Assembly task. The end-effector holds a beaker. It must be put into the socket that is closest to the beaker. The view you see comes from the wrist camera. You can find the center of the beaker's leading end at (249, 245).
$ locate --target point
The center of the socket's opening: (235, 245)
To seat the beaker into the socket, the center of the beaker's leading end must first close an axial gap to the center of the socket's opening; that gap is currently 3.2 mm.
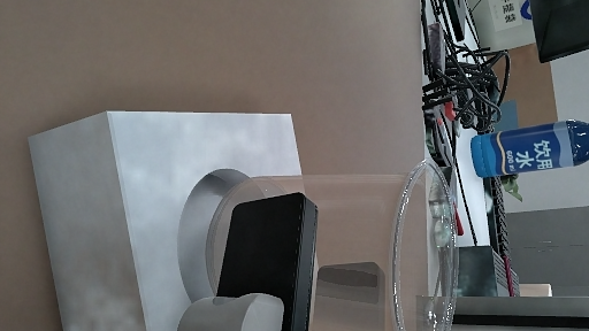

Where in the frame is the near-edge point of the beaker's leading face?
(201, 249)
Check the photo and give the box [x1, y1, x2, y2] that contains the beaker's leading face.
[201, 180, 287, 313]
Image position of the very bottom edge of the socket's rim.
(238, 326)
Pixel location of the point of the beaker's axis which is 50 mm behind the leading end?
(399, 259)
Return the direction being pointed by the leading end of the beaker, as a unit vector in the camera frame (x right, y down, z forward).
[-0.83, 0.03, 0.56]
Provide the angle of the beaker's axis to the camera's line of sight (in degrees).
50 deg
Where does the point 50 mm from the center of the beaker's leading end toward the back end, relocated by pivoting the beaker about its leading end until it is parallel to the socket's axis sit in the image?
(401, 235)
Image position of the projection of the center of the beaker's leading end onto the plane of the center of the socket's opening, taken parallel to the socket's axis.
(241, 246)
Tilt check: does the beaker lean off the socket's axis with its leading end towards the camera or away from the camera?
away
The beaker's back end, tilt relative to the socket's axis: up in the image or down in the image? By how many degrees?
down, 7 deg
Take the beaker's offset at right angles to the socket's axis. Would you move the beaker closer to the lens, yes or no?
Yes
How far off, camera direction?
3.2 mm too far from the camera.
